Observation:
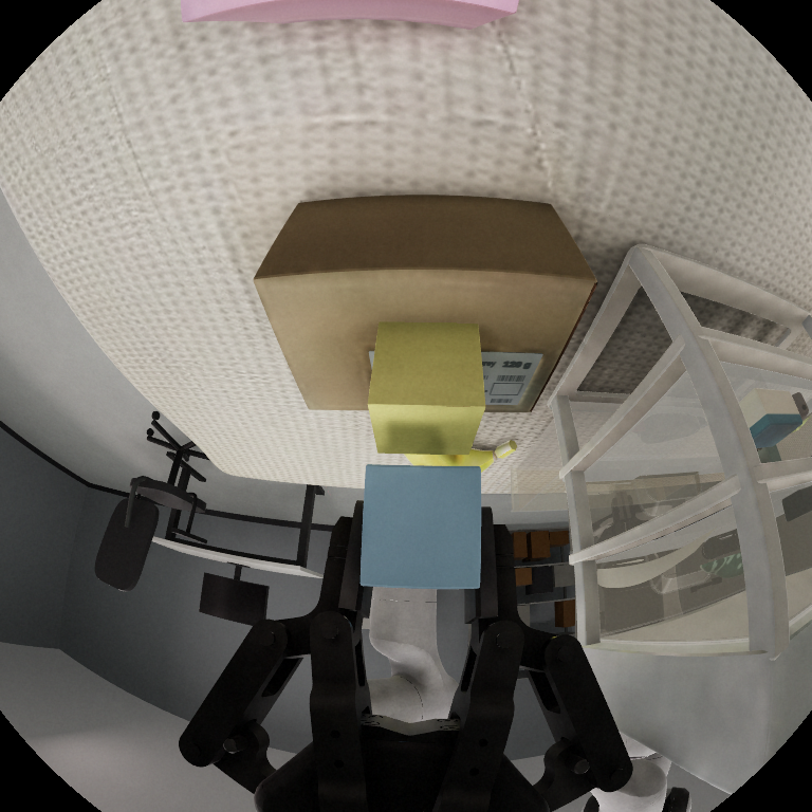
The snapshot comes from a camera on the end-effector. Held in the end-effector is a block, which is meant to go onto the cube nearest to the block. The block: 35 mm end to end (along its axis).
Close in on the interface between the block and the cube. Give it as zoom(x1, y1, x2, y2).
zoom(270, 340, 570, 640)
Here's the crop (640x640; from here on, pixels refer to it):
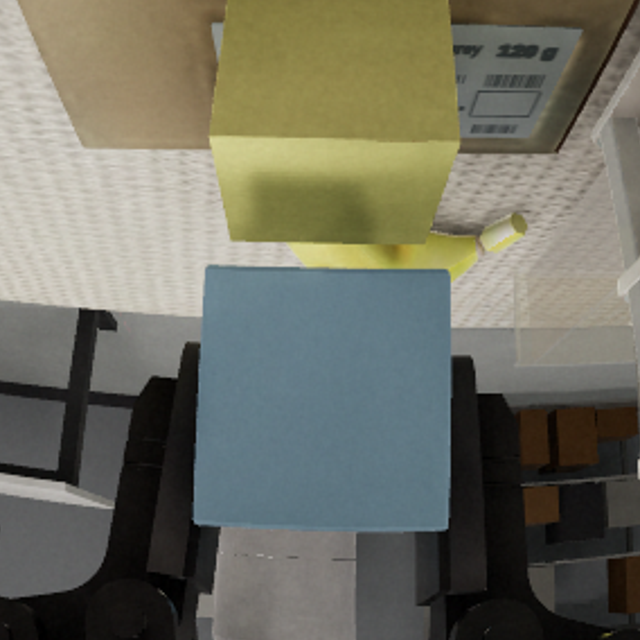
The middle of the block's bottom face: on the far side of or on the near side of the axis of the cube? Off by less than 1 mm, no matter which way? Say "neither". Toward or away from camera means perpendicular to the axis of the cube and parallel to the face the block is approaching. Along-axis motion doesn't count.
Far side
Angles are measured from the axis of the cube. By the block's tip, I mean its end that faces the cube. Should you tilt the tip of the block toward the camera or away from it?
away
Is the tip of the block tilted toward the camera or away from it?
toward
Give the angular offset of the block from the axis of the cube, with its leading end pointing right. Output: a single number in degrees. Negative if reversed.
0
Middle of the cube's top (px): (331, 199)
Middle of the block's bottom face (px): (327, 285)
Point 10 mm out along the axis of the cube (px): (330, 257)
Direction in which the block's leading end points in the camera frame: [0.03, -0.94, 0.34]
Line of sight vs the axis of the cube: 62°
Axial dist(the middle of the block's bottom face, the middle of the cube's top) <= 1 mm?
No
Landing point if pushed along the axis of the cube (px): (328, 214)
